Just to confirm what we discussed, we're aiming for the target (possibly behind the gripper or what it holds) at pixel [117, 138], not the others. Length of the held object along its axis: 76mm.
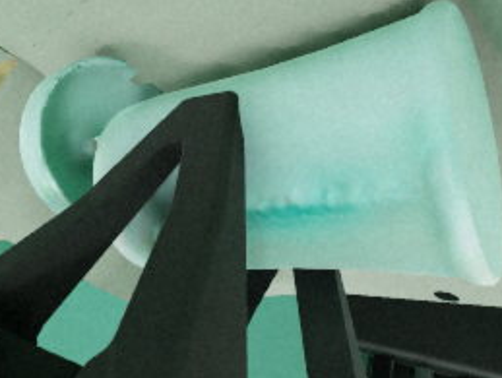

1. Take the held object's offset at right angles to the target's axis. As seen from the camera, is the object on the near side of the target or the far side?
far

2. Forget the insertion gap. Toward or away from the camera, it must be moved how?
Toward the camera

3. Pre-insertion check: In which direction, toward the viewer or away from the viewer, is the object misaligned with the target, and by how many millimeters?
Away from the viewer, 2.0 mm

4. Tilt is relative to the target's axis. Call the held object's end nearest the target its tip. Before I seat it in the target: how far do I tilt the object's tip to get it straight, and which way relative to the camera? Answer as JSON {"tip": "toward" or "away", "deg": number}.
{"tip": "away", "deg": 11.4}

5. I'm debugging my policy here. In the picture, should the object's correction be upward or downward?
Upward

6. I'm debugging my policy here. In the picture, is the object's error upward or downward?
Downward

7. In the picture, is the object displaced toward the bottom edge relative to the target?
Yes

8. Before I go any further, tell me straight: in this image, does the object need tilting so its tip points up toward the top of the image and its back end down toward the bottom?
No

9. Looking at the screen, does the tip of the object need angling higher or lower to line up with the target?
Lower
